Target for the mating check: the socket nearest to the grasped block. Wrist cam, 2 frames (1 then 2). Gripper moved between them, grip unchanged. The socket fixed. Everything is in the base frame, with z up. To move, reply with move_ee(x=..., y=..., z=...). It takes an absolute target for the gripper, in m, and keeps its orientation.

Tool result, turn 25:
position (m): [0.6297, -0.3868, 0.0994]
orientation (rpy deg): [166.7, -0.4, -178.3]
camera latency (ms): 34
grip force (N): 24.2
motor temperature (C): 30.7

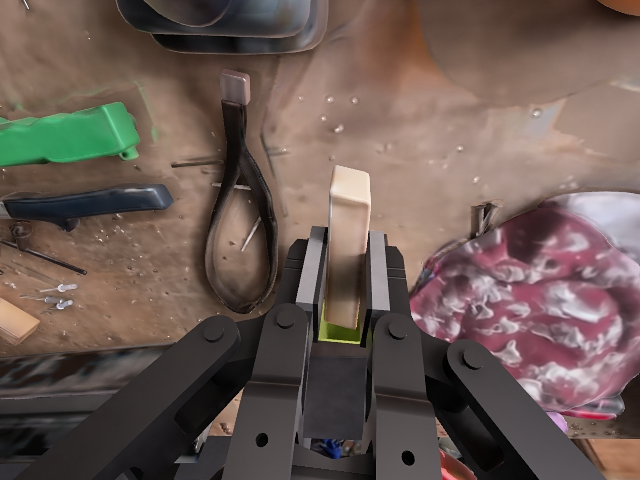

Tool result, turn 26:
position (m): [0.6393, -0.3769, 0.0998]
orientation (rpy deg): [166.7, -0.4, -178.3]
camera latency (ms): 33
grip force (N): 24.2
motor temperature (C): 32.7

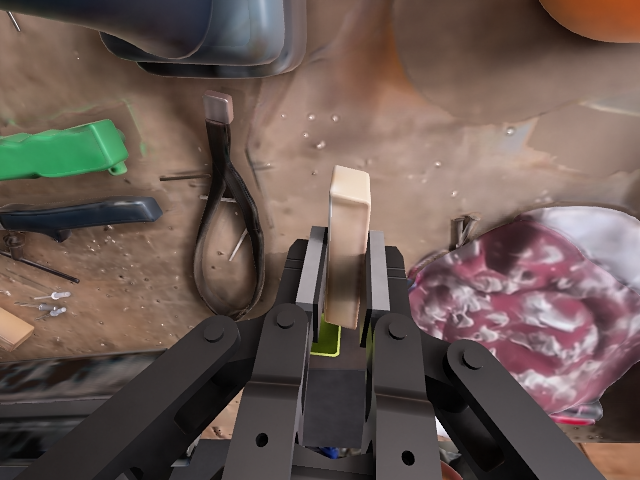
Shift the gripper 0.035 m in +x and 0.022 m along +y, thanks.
move_ee(x=0.6743, y=-0.3549, z=0.0998)
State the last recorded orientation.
[166.7, -0.4, -178.3]
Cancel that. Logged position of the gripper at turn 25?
[0.6297, -0.3868, 0.0994]
